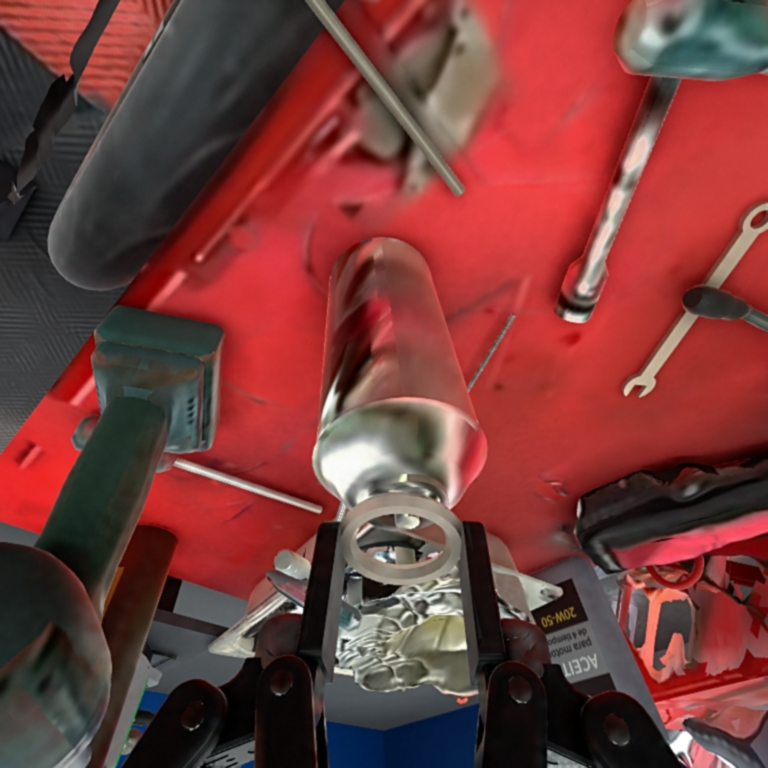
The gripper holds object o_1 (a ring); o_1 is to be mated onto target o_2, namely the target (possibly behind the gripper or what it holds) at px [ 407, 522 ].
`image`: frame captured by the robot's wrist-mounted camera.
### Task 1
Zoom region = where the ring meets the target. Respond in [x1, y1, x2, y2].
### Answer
[330, 470, 510, 650]
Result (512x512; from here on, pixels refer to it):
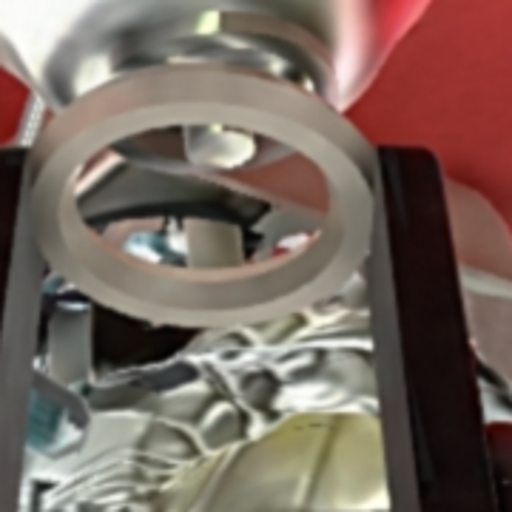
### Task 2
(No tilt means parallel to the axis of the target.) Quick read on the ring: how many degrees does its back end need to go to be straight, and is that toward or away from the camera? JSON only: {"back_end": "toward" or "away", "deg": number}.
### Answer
{"back_end": "away", "deg": 9}
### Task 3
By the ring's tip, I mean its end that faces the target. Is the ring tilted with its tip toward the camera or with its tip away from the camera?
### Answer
It's tilted 9° with its tip away from the camera.
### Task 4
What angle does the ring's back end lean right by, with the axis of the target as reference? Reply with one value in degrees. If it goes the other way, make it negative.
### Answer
-5
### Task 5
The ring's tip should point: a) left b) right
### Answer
a
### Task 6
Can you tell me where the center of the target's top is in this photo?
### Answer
x=220, y=150
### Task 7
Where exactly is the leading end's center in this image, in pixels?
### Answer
x=202, y=181
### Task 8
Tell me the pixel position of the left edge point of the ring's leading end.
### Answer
x=30, y=186
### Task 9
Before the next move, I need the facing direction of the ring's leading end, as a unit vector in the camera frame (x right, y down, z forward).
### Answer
[0.05, -0.52, 0.85]
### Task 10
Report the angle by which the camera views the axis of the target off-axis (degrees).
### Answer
59 degrees
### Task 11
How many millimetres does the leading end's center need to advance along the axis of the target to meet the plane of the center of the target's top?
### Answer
3.6 mm
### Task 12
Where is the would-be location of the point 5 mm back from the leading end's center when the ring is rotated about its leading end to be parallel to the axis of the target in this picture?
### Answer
x=206, y=223
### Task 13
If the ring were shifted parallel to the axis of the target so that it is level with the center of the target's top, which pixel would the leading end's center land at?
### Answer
x=199, y=153
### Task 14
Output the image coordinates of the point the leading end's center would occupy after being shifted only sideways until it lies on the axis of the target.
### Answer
x=223, y=178
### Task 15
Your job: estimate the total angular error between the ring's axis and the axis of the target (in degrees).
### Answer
11 degrees
